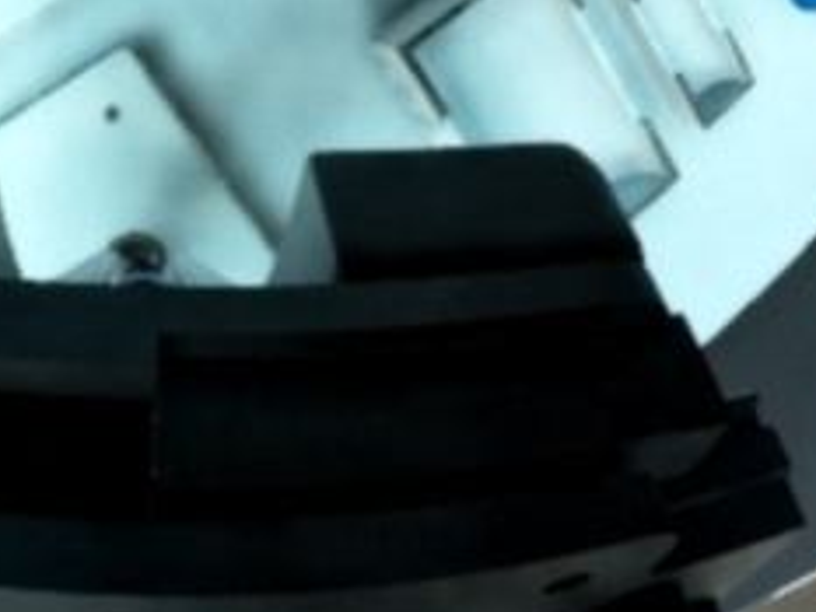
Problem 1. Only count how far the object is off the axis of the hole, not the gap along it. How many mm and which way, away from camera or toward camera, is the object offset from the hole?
3.8 mm away from the camera.
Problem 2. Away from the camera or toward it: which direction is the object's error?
Away from the camera.
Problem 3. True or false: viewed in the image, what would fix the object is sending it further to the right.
False
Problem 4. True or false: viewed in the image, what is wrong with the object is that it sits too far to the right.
True
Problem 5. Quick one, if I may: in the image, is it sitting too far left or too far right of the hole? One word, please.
right
